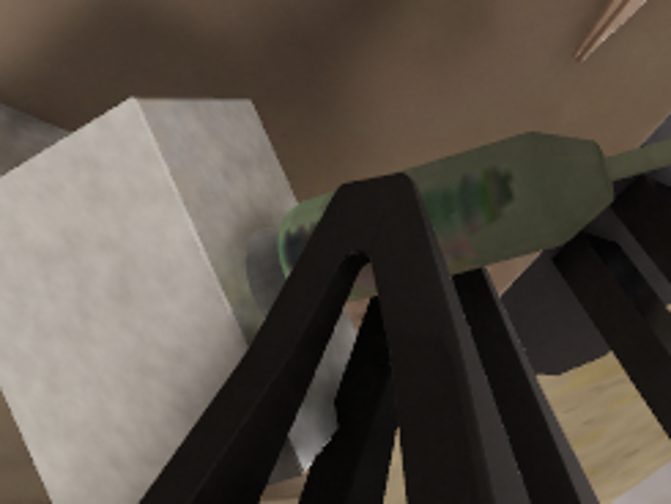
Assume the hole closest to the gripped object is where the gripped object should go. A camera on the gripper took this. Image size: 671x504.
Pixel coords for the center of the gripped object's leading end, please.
(307, 256)
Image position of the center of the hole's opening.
(284, 283)
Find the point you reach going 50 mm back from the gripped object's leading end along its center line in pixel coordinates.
(549, 186)
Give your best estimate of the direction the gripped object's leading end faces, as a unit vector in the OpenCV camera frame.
[-0.87, 0.28, 0.41]
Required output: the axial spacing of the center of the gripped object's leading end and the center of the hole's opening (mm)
5.3 mm
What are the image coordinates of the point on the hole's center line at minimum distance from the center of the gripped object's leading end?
(306, 273)
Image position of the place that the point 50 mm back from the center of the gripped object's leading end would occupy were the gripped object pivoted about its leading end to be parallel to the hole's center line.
(540, 154)
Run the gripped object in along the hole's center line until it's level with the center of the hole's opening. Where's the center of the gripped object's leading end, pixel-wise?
(286, 266)
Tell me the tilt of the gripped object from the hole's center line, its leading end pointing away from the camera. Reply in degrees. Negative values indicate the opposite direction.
5
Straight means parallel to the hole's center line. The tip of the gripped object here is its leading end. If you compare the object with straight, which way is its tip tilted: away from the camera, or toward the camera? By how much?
Away from the camera, 5 degrees
